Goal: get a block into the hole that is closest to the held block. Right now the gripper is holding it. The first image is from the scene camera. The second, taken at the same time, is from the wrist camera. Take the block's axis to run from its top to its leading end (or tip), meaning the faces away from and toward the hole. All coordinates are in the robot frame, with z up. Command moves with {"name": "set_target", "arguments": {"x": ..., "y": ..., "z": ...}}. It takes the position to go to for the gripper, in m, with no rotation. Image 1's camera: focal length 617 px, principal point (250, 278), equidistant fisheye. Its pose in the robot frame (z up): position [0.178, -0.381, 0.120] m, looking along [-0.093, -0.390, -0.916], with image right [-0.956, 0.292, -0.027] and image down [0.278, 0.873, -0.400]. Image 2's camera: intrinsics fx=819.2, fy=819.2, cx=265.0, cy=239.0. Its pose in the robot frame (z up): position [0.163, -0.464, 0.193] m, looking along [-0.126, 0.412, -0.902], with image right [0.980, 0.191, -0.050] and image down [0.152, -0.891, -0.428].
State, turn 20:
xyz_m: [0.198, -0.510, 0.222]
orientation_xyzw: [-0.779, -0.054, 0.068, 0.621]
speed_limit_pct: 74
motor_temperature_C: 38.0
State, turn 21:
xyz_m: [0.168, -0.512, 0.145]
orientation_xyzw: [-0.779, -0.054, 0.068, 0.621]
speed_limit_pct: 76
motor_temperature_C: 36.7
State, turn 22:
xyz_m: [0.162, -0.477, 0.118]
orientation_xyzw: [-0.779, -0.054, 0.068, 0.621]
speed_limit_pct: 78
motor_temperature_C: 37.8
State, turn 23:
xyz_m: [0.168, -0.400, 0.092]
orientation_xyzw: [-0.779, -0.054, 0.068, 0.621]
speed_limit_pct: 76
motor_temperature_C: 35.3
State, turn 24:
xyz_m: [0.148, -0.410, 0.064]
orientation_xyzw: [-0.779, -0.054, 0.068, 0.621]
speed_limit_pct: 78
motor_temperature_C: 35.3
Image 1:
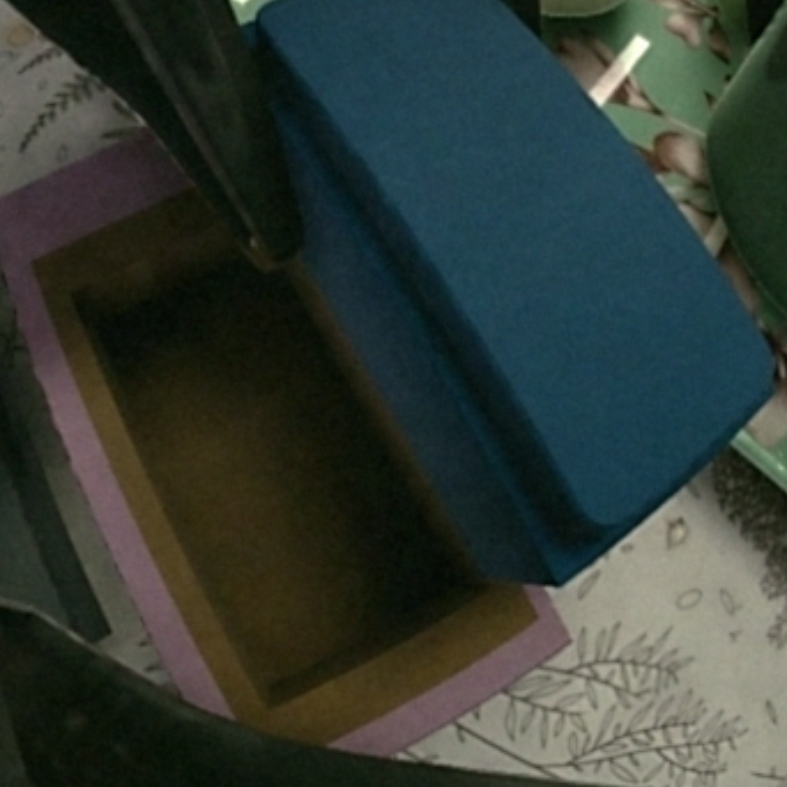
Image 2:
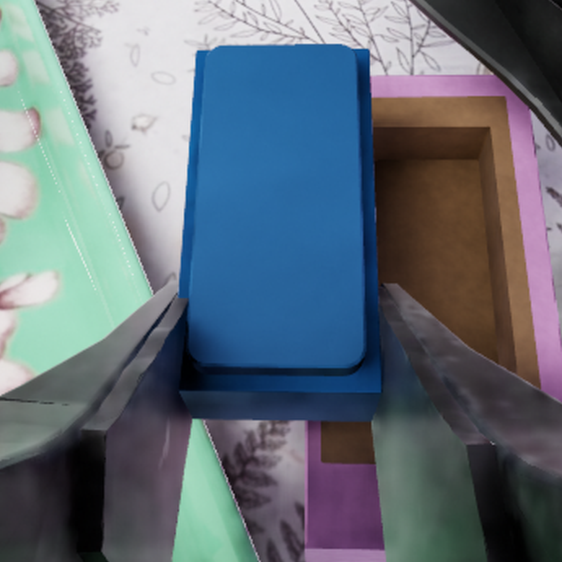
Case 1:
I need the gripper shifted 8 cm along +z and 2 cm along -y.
{"name": "set_target", "arguments": {"x": 0.148, "y": -0.430, "z": 0.144}}
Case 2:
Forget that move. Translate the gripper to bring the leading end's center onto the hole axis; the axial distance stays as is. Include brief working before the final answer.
Now at [0.148, -0.410, 0.064]
Move by [0.027, 0.009, 0.000]
x: 0.148 + 0.027 = 0.175
y: -0.410 + 0.009 = -0.401
z: 0.064 + 0.000 = 0.064
Final answer: {"name": "set_target", "arguments": {"x": 0.175, "y": -0.401, "z": 0.064}}
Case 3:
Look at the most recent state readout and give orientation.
[-0.779, -0.054, 0.068, 0.621]
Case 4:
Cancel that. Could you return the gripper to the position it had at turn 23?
{"name": "set_target", "arguments": {"x": 0.168, "y": -0.400, "z": 0.092}}
